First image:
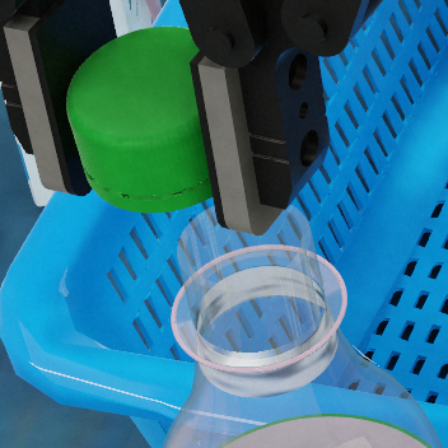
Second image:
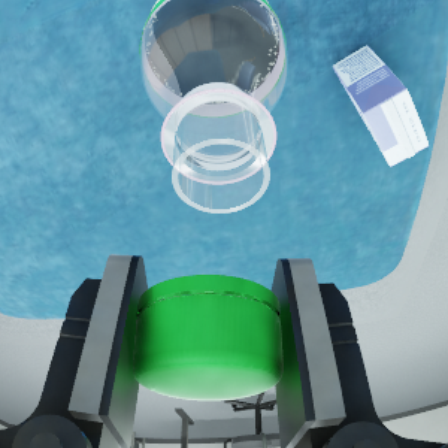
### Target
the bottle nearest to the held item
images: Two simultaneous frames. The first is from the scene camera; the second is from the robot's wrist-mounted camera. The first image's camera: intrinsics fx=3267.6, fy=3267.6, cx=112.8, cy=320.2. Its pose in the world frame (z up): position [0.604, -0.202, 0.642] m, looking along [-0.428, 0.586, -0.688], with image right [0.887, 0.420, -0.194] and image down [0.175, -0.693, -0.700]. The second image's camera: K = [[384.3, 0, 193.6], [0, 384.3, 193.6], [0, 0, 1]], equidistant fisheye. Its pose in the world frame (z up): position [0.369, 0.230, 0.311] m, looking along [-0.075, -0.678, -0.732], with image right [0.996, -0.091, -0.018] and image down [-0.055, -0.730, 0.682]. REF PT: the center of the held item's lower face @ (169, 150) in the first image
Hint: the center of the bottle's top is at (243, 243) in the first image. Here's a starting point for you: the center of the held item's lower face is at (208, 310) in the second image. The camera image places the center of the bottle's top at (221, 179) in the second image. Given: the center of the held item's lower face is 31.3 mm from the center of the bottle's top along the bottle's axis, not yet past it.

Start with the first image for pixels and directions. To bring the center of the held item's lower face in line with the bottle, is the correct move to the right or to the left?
right
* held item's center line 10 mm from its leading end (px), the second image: (208, 353)
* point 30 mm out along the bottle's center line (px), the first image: (215, 120)
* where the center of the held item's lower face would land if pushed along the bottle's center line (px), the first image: (201, 277)
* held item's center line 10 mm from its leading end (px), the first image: (157, 109)
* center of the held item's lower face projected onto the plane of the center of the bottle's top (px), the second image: (207, 208)
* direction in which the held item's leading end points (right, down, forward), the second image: [0.03, -0.72, 0.69]
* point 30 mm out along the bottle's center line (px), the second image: (225, 278)

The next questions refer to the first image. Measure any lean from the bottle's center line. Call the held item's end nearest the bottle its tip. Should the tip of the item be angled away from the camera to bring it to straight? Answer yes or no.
no

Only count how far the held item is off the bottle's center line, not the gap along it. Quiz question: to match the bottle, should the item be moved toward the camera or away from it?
Away from it

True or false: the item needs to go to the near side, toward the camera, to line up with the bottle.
False

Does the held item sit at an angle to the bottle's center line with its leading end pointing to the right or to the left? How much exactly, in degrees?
3° right

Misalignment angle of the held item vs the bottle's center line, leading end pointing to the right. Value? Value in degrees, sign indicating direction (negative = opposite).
+3

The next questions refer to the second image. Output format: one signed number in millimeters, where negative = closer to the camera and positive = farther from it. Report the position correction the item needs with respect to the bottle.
-10

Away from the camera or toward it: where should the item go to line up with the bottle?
Toward it
